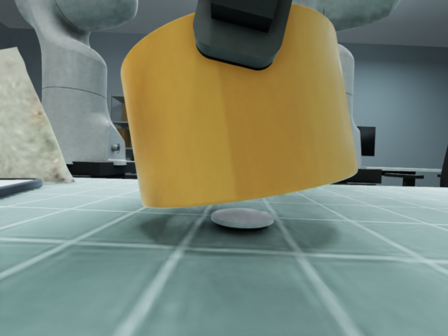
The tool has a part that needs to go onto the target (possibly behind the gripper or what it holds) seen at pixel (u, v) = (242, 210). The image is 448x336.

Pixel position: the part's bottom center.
[245, 185]

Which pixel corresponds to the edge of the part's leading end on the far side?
[245, 178]

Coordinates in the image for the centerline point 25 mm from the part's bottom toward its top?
[236, 134]

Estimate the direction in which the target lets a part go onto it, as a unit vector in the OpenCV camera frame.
[-0.03, 1.00, 0.03]

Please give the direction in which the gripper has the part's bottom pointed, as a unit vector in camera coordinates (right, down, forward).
[0.16, 0.99, 0.00]

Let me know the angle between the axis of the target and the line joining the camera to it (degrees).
78

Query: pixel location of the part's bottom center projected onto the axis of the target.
[242, 186]

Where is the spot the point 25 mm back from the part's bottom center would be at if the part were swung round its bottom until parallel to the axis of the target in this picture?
[246, 133]

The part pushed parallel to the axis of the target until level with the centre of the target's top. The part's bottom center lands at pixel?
[244, 209]

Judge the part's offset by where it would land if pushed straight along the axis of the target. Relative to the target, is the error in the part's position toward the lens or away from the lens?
Away from the lens

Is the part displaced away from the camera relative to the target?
Yes

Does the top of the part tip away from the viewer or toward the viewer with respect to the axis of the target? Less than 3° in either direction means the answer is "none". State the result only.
none

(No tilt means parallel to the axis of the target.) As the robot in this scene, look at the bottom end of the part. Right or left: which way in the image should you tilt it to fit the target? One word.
left

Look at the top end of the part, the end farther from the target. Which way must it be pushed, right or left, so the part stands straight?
Right
